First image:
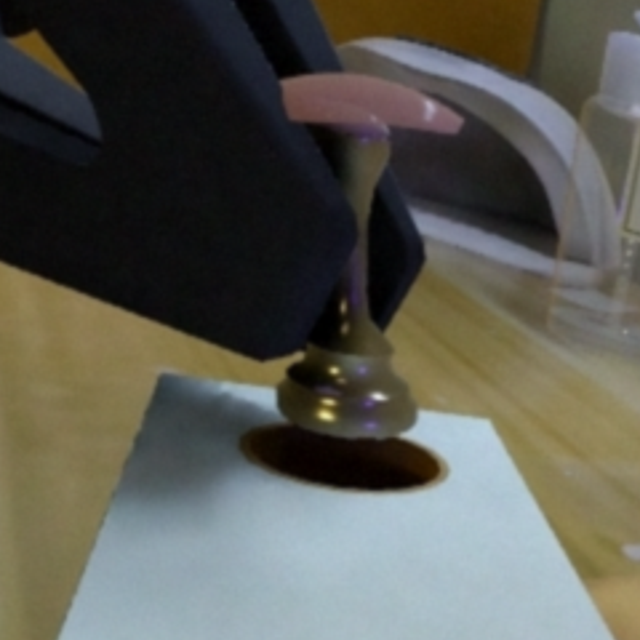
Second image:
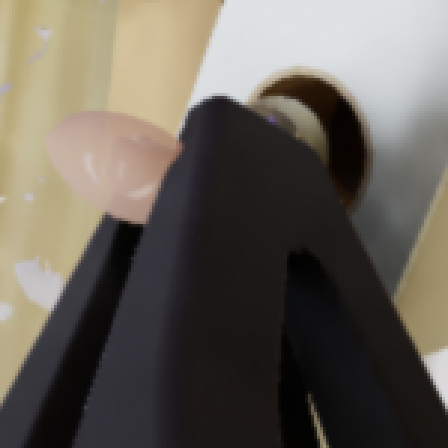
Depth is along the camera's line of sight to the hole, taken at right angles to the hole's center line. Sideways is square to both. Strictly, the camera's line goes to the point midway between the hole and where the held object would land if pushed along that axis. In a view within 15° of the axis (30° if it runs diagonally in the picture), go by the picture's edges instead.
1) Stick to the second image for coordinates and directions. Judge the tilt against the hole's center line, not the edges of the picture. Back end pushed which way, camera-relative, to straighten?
Away from the camera.

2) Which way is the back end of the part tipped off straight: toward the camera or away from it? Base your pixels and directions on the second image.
The back end is tipped toward the camera.

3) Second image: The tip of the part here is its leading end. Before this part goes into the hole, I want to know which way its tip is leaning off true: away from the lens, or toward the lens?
Away from the lens
